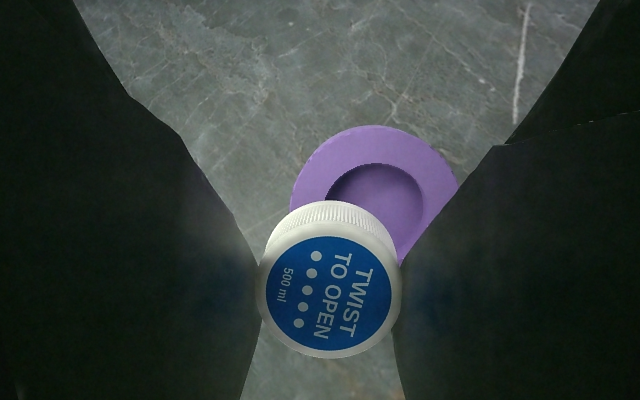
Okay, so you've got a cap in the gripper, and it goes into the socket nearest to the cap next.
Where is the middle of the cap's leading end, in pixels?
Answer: (330, 263)
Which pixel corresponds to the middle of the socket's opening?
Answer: (375, 215)
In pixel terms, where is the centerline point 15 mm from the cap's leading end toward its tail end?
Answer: (328, 294)
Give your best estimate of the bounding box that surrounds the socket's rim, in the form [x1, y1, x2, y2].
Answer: [322, 163, 429, 265]
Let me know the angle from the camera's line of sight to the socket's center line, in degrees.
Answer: 16°
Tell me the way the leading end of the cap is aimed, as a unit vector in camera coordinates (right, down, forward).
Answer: [0.05, -0.25, 0.97]
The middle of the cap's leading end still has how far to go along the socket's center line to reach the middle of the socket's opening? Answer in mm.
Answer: 34.5 mm
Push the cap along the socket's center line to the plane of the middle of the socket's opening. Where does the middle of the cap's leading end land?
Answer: (333, 223)
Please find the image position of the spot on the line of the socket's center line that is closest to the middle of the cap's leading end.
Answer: (386, 254)
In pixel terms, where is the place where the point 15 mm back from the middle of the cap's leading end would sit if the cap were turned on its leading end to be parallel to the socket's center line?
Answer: (328, 291)
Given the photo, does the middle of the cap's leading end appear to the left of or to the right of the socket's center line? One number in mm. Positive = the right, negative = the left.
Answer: -13.1
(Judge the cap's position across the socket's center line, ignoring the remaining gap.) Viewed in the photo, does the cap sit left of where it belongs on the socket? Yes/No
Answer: Yes
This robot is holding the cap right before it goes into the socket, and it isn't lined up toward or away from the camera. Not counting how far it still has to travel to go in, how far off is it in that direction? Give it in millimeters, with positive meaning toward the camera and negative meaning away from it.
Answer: -1.0 mm
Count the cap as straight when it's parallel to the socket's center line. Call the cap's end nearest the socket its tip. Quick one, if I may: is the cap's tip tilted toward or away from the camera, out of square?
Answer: Toward
